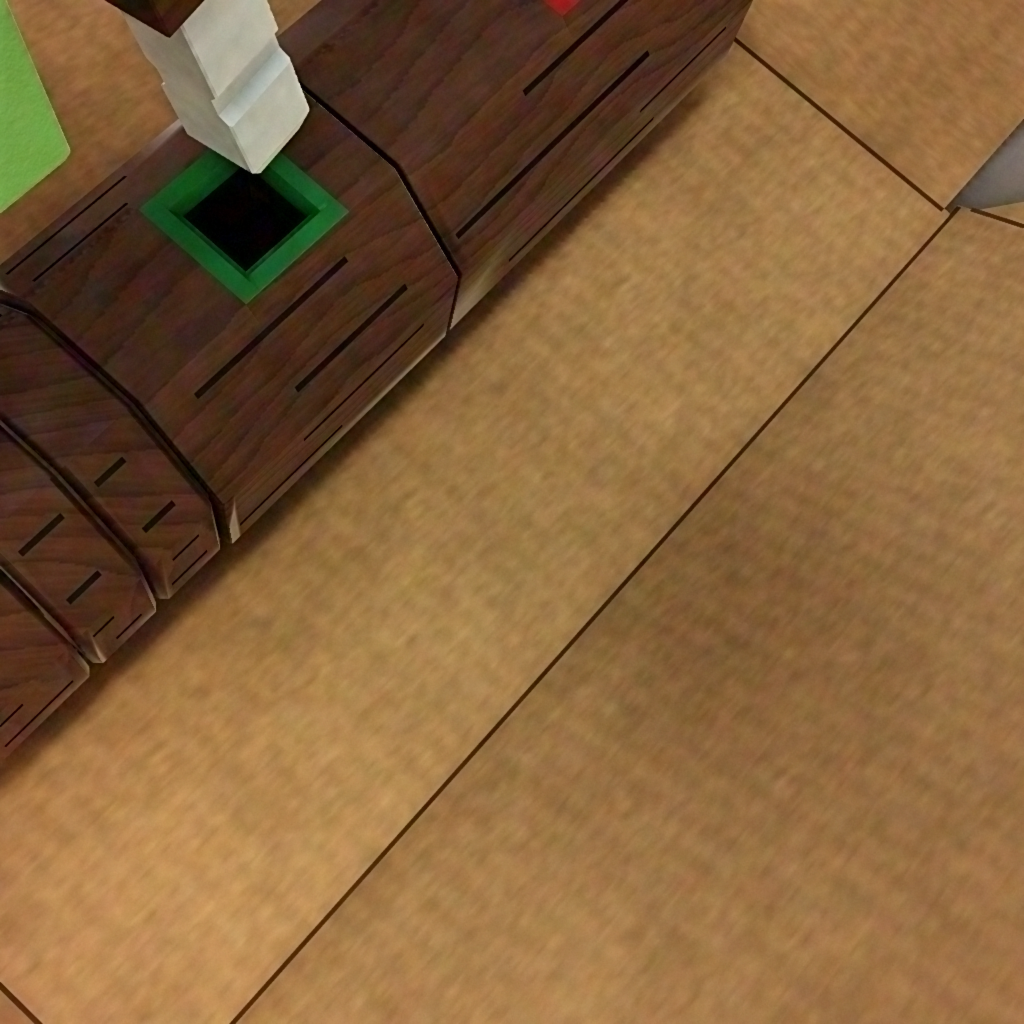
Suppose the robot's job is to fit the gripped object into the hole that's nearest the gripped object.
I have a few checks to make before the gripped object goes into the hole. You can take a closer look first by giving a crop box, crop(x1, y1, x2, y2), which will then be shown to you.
crop(30, 0, 470, 440)
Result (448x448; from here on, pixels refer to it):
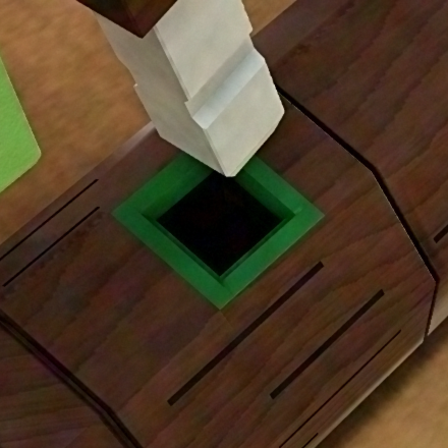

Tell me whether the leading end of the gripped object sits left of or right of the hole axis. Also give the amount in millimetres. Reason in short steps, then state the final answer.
Lower end at [229, 139], hole at [218, 214]
Gap along the axis ≈ 13.4 mm
Pushed straight in, it lands at [232, 193]
Its miss has a component of 15.8 px right
Scale that way ≈ 7.2 px/mm
Offset = 15.8 / 7.2 = 2.2 mm
Final answer: 2.2 mm right

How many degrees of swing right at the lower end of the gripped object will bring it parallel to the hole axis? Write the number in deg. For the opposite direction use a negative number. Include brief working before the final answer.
Lower end at [229, 139]
20 mm back along its center line: [182, 38]
If it were straight, that would be at [224, 43]
The difference has a component of 41.3 px left
At about 8.59 px/mm, that's 41.3 / 8.59 = 4.8 mm
Its upper end leans asin(4.8 / 20) = 14° that way, so its lower end points right
Final answer: -14

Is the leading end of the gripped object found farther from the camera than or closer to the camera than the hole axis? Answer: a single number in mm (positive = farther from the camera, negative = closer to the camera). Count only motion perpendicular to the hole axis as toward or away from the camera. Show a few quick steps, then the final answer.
Lower end at [229, 139], hole at [218, 214]
Gap along the axis ≈ 13.4 mm
Pushed straight in, it lands at [232, 193]
Its miss has a component of 20.7 px farther from the camera
Scale that way ≈ 6.26 px/mm
Offset = 20.7 / 6.26 = 3.3 mm
Final answer: 3.3

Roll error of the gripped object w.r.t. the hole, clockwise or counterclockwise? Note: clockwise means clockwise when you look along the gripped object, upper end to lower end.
counterclockwise

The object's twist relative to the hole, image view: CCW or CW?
CCW

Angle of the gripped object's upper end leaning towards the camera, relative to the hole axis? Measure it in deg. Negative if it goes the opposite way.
-4

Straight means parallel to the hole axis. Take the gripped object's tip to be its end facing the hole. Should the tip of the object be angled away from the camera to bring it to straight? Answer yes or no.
yes
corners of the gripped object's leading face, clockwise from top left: [225, 95], [282, 129], [234, 184], [177, 149]
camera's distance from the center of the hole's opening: 19.9 cm
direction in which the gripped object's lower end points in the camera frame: [0.10, 0.34, 0.94]
